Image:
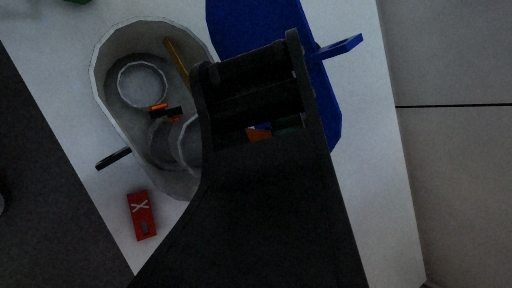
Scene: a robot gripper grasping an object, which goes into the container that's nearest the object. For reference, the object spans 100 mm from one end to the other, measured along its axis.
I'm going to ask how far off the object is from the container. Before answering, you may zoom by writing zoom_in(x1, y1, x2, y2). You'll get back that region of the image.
zoom_in(130, 80, 260, 210)
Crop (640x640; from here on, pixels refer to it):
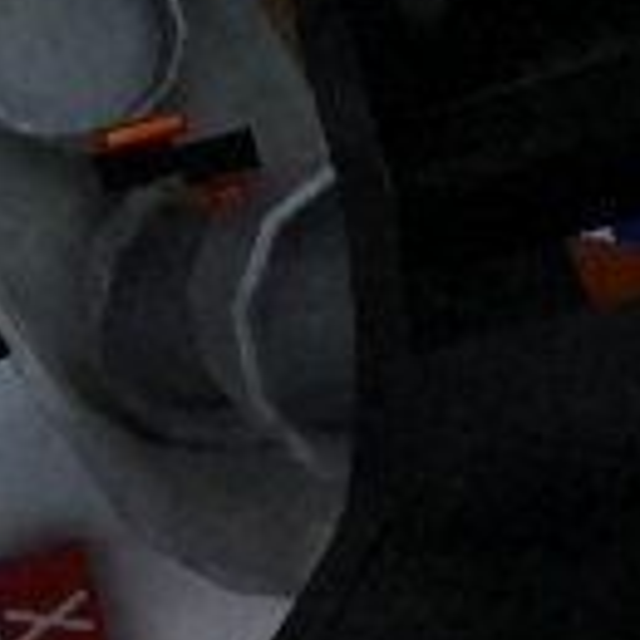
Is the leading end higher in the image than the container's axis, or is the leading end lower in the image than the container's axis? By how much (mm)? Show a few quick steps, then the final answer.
Leading end at (343, 298), container at (241, 317)
Gap along the axis ≈ 75.8 mm
Pushed straight in, it lands at (246, 265)
Its miss has a component of 51.8 px toward the top of the picture
Scale that way ≈ 4.74 px/mm
Offset = 51.8 / 4.74 = 10.9 mm
Final answer: higher, 10.9 mm
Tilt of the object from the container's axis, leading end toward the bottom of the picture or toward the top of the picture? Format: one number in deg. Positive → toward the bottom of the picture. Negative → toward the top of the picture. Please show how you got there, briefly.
Leading end at (343, 298)
10 mm back along its center line: (360, 303)
If it were straight, that would be at (360, 304)
The difference has a component of 0.8 px toward the top of the picture
At about 6.58 px/mm, that's 0.8 / 6.58 = 0.1 mm
Its tail end leans asin(0.1 / 10) = 1° that way, so its leading end points toward the bottom of the picture
Final answer: 1
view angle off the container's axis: 13°
